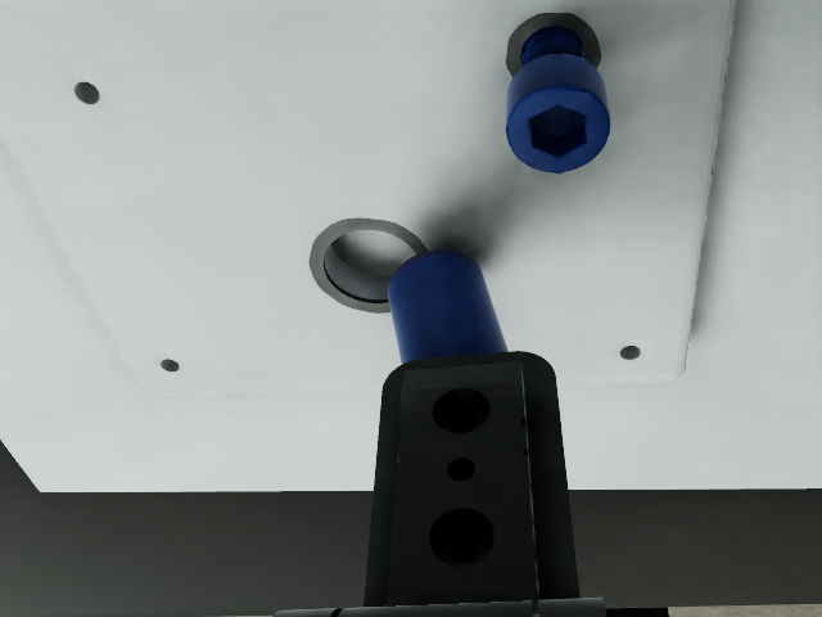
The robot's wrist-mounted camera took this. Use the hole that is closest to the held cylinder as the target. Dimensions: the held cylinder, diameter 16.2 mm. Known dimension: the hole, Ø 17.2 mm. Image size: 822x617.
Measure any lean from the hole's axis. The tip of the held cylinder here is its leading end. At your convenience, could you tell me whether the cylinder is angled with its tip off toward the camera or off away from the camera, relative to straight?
Away
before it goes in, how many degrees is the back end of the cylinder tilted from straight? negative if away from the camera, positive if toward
+4°
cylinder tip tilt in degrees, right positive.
-13
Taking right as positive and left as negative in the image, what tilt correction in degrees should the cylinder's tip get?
13°
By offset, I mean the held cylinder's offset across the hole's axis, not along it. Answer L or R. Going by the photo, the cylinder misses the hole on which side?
R
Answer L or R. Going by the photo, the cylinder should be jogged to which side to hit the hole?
L
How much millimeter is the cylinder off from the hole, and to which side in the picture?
11.1 mm to the right
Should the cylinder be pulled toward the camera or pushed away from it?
pushed
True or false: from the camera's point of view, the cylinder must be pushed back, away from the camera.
True
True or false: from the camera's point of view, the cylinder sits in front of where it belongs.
True
